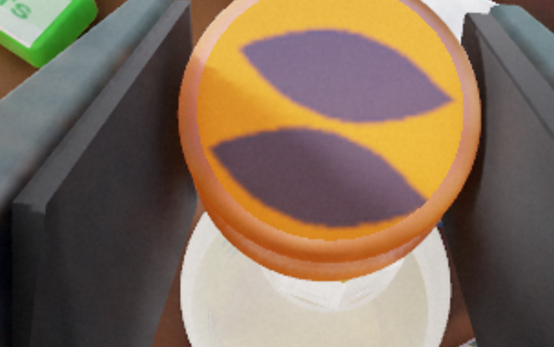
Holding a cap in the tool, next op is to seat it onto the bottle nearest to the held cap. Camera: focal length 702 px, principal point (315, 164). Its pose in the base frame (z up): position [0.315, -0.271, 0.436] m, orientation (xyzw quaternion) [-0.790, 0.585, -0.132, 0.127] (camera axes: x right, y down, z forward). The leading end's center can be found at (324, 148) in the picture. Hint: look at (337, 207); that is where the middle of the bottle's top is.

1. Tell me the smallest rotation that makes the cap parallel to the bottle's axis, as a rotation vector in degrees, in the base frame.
[0, 10, 0]
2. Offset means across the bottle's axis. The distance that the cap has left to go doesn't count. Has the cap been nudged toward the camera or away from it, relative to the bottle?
Toward it
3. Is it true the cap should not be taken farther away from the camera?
No
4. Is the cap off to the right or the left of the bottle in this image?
The left
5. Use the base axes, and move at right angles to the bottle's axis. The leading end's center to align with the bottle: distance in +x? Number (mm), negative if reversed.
2.7
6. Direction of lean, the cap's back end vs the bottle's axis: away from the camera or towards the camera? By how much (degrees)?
10° towards
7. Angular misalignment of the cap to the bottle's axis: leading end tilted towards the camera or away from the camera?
Away
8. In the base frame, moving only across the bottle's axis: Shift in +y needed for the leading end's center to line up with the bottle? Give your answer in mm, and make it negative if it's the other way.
-3.8
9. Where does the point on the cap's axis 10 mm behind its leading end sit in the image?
(327, 129)
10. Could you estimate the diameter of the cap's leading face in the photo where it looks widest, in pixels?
263
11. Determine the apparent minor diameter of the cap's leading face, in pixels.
256
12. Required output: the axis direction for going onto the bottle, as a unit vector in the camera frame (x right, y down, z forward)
[-0.06, 0.35, 0.93]
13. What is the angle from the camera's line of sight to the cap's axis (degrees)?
12
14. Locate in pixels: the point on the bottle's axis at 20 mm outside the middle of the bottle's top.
(350, 165)
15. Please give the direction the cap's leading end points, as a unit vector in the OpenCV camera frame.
[-0.02, 0.19, 0.98]
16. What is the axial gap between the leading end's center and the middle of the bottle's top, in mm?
30.1
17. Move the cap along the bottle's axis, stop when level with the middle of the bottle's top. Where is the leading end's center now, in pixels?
(311, 215)
